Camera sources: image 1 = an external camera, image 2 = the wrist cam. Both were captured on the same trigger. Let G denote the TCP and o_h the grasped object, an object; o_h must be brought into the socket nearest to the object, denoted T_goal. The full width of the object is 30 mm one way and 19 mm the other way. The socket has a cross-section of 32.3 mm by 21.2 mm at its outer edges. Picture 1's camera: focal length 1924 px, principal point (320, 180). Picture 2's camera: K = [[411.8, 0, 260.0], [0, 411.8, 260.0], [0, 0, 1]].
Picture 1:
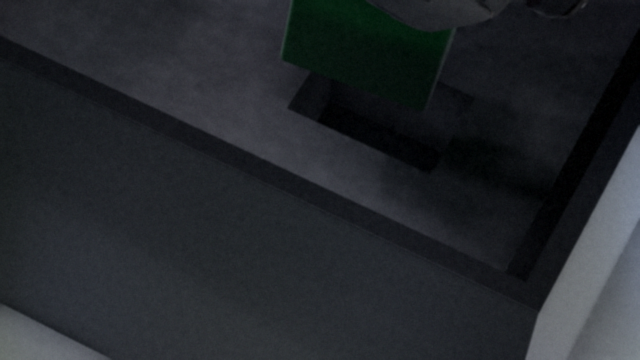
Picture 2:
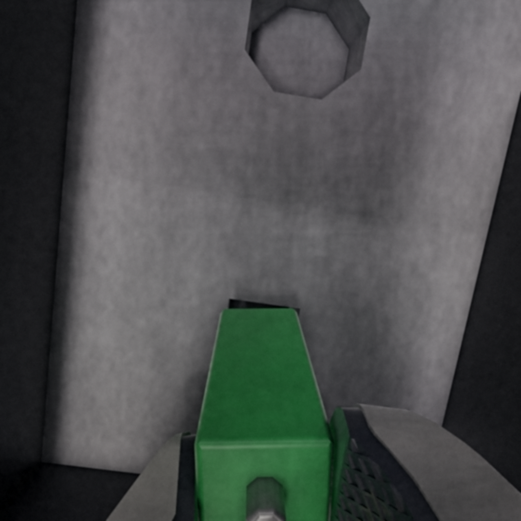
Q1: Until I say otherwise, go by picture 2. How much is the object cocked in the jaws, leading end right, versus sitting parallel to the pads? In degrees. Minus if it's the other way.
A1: 0
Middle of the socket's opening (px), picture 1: (381, 103)
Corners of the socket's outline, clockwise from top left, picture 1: (334, 33), (476, 97), (430, 175), (285, 108)
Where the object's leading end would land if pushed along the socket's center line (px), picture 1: (361, 95)
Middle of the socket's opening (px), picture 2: (256, 355)
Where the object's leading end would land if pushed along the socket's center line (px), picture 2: (257, 341)
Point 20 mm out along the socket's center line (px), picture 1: (388, 44)
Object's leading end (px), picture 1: (366, 51)
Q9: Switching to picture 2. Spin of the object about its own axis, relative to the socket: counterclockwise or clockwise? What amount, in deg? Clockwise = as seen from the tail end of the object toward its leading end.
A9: 9° counterclockwise
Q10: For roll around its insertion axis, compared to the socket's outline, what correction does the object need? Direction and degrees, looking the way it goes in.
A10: Clockwise 9°
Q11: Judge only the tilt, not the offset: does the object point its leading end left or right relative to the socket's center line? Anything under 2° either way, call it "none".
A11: none
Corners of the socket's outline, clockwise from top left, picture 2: (228, 298), (300, 308), (283, 410), (213, 401)
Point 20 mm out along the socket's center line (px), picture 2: (257, 386)
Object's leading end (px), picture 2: (258, 361)
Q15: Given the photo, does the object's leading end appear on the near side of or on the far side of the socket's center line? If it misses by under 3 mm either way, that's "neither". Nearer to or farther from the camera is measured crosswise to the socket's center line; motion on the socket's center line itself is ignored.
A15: Near side
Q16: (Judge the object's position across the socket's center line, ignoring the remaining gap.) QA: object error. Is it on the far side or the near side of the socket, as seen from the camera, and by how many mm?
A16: Near side, 4.4 mm
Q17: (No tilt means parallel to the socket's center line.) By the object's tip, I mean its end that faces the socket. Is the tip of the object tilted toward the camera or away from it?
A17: toward
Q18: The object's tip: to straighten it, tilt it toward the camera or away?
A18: Away, by 5°.
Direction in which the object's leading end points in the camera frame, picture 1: [-0.13, 0.50, 0.86]
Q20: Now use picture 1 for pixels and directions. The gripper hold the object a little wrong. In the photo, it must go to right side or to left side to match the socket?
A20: Right side
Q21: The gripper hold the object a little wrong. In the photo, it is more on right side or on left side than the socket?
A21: Left side
